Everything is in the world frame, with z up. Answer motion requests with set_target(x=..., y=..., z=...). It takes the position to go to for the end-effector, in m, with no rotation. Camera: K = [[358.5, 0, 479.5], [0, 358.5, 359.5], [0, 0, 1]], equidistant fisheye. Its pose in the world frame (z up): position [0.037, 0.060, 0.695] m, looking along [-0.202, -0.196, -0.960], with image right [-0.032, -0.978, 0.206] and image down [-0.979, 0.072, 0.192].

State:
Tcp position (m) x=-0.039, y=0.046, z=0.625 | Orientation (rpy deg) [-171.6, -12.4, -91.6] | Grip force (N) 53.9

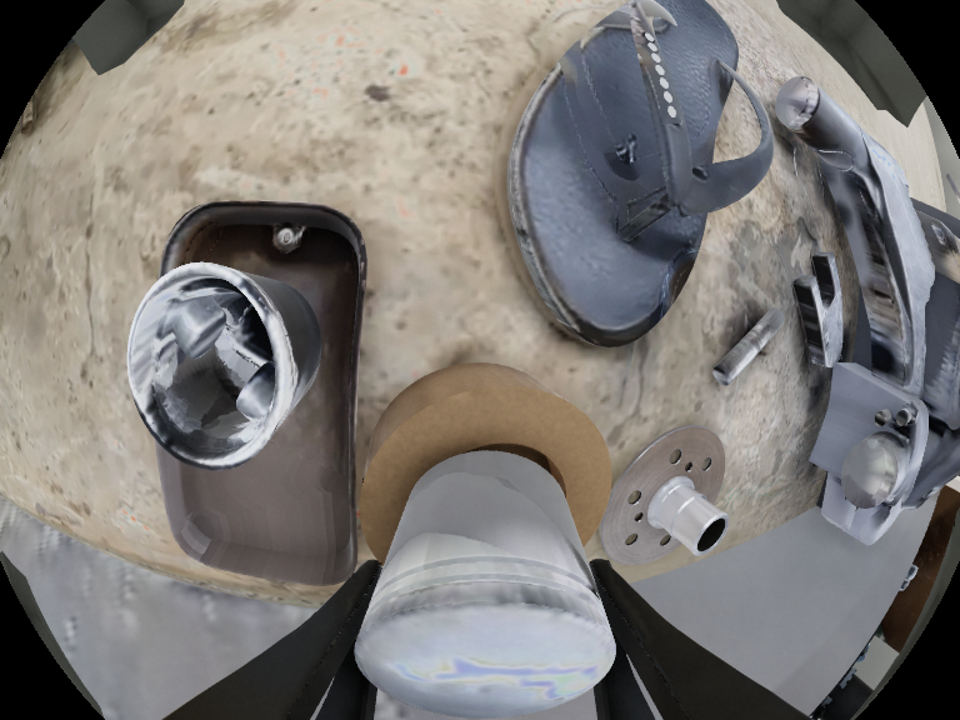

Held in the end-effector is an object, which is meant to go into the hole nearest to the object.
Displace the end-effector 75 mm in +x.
set_target(x=0.036, y=0.046, z=0.625)
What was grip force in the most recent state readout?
53.9 N
